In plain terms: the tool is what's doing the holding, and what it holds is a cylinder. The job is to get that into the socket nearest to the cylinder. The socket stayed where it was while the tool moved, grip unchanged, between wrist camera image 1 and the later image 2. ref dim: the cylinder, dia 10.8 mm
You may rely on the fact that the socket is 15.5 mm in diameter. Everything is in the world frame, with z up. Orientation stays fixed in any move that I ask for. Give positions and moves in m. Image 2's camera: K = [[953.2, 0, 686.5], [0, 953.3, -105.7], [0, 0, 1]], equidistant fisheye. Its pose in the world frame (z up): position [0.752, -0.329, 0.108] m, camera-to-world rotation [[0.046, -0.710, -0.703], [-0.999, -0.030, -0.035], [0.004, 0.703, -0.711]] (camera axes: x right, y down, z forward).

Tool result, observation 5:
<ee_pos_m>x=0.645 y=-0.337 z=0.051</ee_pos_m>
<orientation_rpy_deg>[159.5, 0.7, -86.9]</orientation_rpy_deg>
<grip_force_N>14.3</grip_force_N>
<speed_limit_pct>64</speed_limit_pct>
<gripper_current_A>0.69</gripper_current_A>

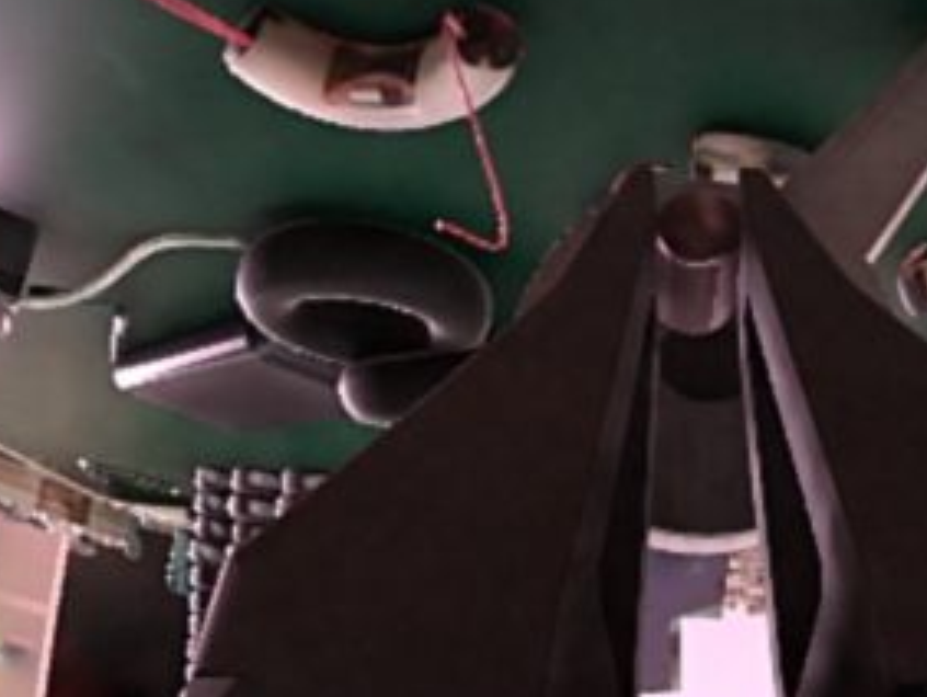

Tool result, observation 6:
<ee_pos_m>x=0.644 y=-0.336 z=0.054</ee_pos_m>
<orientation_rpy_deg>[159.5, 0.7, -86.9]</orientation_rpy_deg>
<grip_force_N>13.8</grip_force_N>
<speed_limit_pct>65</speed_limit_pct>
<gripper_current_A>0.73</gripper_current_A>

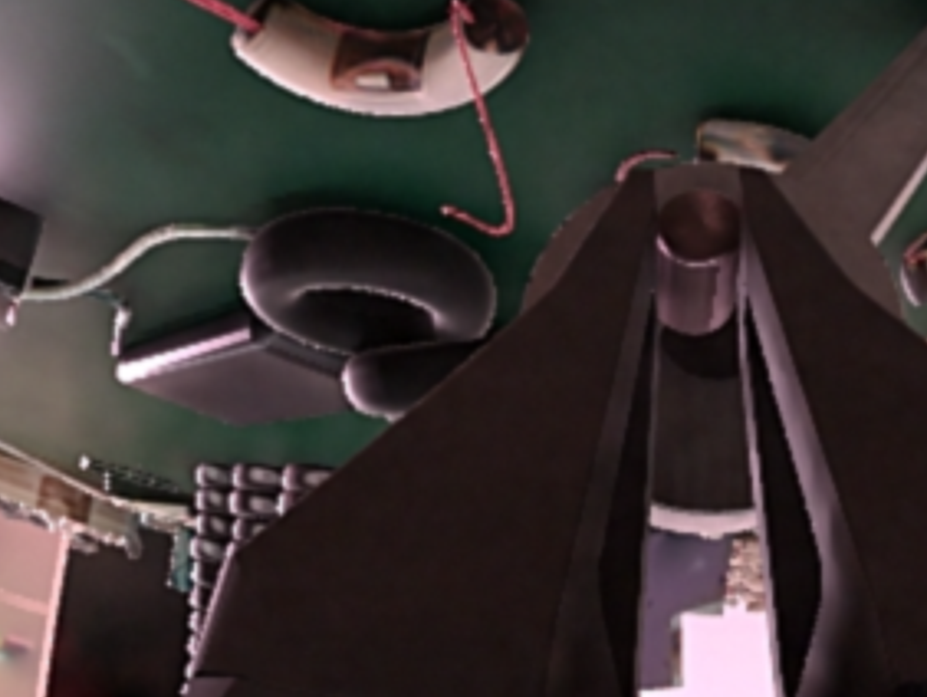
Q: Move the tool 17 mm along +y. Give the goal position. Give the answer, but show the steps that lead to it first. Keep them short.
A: Now at x=0.644 y=-0.336 z=0.054
Move by x=0.000 y=0.017 z=0.000
x: 0.644 + 0.000 = 0.644
y: -0.336 + 0.017 = -0.319
z: 0.054 + 0.000 = 0.054
=> x=0.644 y=-0.319 z=0.054
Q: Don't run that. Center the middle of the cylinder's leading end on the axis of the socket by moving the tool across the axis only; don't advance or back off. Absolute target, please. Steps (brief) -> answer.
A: Now at x=0.644 y=-0.336 z=0.054
Move by x=0.000 y=-0.003 z=0.002
x: 0.644 + 0.000 = 0.644
y: -0.336 - 0.003 = -0.339
z: 0.054 + 0.002 = 0.056
=> x=0.644 y=-0.339 z=0.056
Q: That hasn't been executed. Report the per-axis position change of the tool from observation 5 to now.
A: x=-0.001 y=0.001 z=0.003
